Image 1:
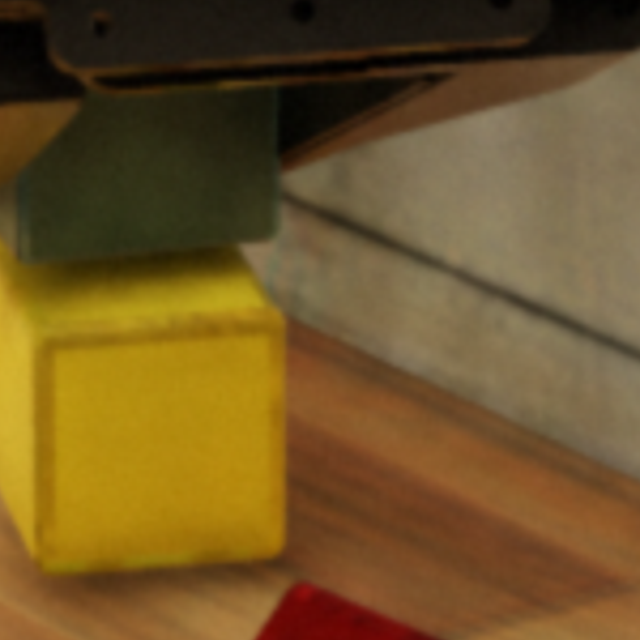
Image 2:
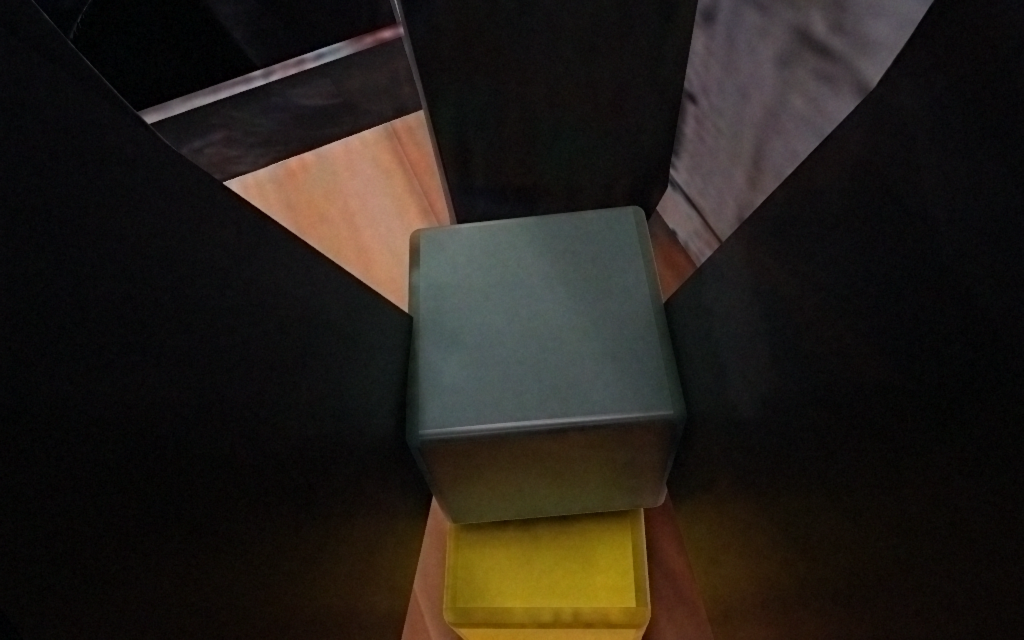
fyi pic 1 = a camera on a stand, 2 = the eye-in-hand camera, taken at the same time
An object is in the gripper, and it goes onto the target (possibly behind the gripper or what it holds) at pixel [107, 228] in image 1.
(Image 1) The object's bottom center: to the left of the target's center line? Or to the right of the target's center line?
Right
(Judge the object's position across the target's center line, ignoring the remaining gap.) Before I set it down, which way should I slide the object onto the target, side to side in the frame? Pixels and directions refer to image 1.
Left
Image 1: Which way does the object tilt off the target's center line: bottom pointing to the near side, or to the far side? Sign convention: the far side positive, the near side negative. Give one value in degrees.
-2
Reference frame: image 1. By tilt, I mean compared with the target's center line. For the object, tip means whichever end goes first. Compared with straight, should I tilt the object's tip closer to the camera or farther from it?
Farther from the camera.
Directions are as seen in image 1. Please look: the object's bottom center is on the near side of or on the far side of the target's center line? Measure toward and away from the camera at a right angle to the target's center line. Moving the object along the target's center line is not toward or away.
Near side
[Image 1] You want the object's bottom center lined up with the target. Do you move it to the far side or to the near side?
Far side
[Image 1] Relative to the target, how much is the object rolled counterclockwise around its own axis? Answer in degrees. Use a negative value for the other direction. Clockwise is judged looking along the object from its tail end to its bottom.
5
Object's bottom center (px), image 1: (115, 218)
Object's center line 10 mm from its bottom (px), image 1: (114, 131)
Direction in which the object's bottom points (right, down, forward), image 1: [0.03, 0.93, 0.36]
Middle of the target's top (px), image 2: (543, 411)
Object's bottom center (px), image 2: (545, 420)
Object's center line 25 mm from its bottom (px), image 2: (535, 330)
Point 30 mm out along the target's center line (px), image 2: (530, 308)
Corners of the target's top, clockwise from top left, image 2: (462, 253), (623, 247), (651, 623), (440, 622)
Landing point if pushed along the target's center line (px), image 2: (546, 425)
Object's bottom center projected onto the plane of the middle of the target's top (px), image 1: (115, 234)
